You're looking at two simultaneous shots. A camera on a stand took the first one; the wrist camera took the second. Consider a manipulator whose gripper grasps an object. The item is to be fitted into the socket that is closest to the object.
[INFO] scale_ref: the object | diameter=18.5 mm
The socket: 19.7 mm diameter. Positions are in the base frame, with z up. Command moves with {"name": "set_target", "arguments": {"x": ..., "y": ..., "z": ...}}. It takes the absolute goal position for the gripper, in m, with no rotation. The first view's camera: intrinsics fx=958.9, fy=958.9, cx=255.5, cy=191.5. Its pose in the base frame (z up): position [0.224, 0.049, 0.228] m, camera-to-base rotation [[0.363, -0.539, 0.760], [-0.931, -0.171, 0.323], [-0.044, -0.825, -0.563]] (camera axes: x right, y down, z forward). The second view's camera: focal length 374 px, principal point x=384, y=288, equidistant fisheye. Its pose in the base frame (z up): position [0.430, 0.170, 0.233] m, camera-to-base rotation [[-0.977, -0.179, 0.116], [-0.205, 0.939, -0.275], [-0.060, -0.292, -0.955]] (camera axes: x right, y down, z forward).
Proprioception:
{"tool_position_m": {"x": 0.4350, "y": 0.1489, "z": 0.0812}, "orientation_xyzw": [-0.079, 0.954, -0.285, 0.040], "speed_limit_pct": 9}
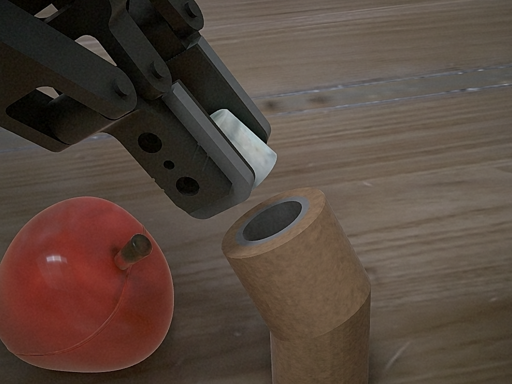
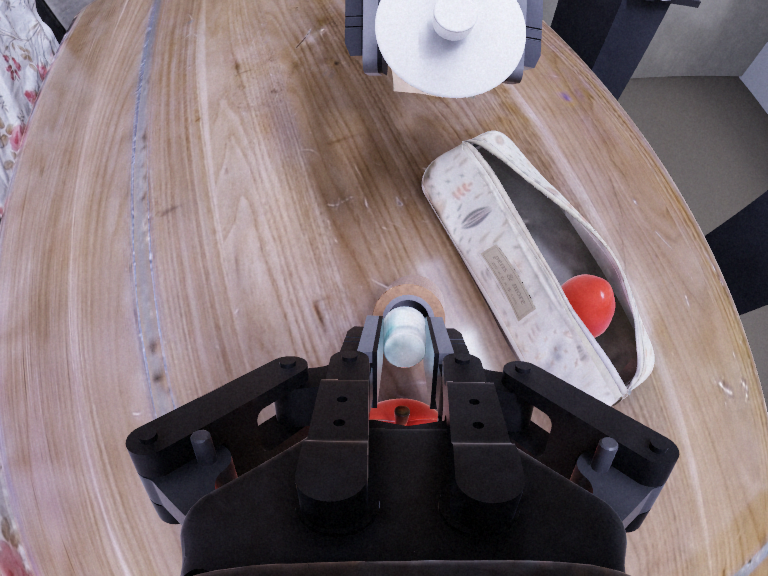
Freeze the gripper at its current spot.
{"name": "set_target", "arguments": {"x": 0.4350, "y": 0.1489, "z": 0.0812}}
